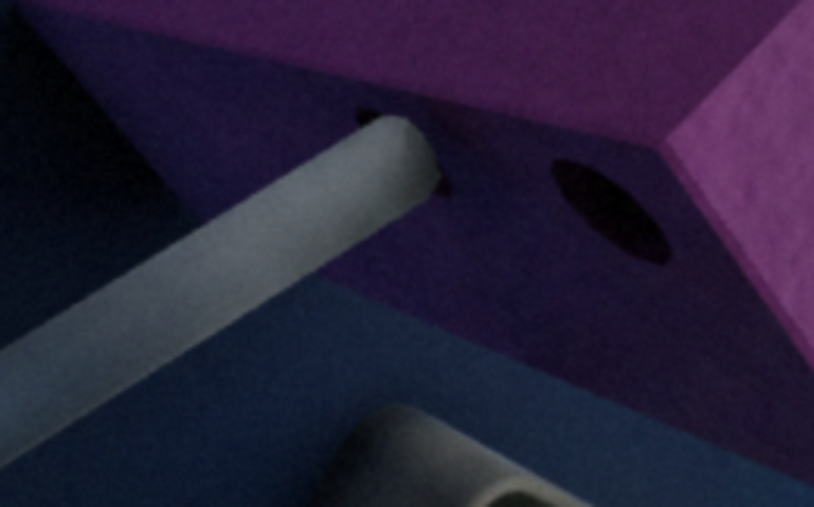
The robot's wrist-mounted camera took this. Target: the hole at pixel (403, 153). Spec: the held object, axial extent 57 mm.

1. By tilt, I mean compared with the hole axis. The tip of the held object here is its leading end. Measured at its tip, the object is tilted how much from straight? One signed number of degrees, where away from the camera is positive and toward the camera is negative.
+9°
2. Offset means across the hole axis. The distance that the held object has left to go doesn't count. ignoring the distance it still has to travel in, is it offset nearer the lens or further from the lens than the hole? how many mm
nearer the lens, 9.1 mm
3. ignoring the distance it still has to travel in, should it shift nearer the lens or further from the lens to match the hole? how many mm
further from the lens, 9.1 mm
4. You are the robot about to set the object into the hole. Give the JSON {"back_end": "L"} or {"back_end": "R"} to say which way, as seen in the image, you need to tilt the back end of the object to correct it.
{"back_end": "R"}
